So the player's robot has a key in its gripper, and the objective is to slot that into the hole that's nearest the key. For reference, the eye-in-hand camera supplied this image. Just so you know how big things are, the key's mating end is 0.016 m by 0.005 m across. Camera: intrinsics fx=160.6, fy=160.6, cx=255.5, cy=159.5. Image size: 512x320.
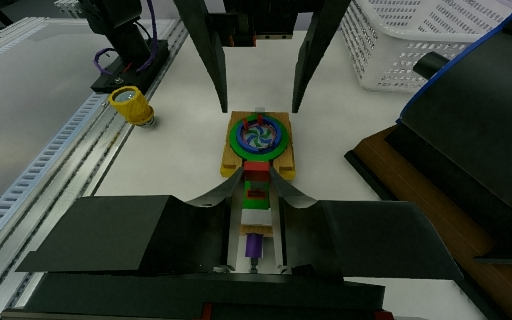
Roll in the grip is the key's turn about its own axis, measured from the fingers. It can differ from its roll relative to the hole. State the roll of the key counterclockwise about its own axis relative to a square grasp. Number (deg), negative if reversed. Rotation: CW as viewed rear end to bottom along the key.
-1

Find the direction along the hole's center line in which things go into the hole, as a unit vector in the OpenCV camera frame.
[0.01, 0.51, 0.86]

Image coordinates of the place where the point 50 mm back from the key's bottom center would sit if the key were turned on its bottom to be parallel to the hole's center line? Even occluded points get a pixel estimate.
(258,169)

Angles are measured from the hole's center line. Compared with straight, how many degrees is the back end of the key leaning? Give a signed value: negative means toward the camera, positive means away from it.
+3°

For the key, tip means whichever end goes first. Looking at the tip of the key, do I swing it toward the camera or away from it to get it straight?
Away

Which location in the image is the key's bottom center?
(257,190)

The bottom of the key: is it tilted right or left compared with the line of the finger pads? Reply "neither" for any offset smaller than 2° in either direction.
neither

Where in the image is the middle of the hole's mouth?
(256,194)

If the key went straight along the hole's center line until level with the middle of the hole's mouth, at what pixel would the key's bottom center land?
(257,192)

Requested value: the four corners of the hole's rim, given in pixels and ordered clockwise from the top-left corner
(248,191), (263,191), (263,197), (248,196)

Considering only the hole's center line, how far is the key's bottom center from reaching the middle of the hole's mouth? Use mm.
Unclear from this far: about 0 to 15 mm. A closer look would help.

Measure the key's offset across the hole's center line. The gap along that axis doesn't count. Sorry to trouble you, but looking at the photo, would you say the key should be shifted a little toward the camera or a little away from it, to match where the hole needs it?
toward

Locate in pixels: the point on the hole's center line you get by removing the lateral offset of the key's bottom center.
(256,192)

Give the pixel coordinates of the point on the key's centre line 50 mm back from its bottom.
(256,166)
